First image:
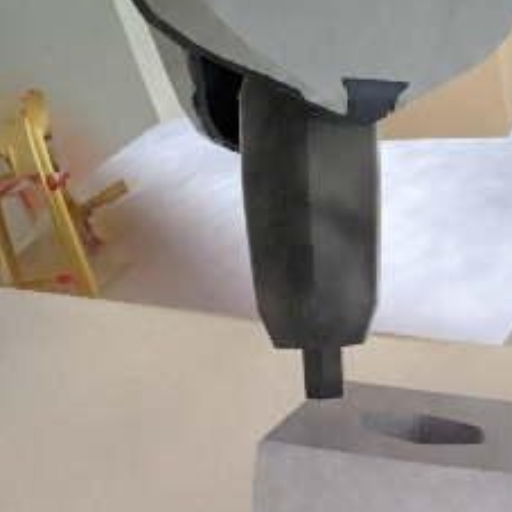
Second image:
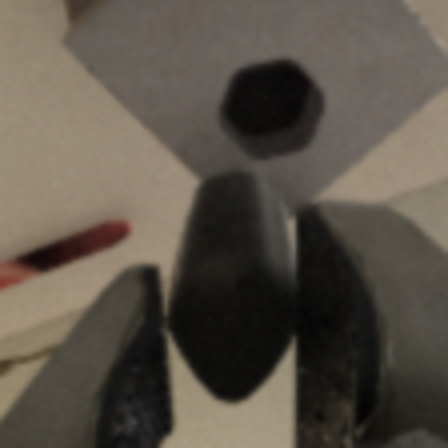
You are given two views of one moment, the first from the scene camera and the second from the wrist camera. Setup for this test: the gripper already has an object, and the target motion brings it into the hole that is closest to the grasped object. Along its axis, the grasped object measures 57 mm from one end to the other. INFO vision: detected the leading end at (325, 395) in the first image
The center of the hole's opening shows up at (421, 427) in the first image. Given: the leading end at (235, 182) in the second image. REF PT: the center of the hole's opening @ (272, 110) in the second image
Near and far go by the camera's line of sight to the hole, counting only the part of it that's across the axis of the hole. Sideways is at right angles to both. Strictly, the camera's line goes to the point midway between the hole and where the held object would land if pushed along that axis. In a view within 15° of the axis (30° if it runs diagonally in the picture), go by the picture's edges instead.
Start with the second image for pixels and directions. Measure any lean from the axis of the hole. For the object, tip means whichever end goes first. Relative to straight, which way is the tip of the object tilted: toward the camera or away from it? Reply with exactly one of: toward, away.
toward

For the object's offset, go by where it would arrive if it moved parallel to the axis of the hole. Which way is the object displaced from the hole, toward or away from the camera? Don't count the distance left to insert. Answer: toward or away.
away

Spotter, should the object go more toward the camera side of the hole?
Yes

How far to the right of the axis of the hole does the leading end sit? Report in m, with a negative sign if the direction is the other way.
-0.0107

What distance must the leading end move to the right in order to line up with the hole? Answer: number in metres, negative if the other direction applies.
0.0107

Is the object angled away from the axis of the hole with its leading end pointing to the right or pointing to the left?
right

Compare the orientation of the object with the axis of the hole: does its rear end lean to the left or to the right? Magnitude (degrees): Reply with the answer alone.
left, 8.3°

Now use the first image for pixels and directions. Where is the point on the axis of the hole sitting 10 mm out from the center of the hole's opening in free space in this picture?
(431, 357)

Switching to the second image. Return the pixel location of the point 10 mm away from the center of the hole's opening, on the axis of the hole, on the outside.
(279, 125)

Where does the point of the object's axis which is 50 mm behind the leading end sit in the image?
(232, 359)

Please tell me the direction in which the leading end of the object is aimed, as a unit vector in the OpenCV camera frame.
[0.01, -0.62, 0.78]

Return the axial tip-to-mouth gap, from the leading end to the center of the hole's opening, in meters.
0.0035 m

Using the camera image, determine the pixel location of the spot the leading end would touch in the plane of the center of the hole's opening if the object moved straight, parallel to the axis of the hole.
(233, 175)

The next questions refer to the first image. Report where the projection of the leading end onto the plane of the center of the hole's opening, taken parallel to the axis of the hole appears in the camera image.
(322, 420)

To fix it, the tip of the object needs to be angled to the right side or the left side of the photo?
It needs to be angled to the left side.
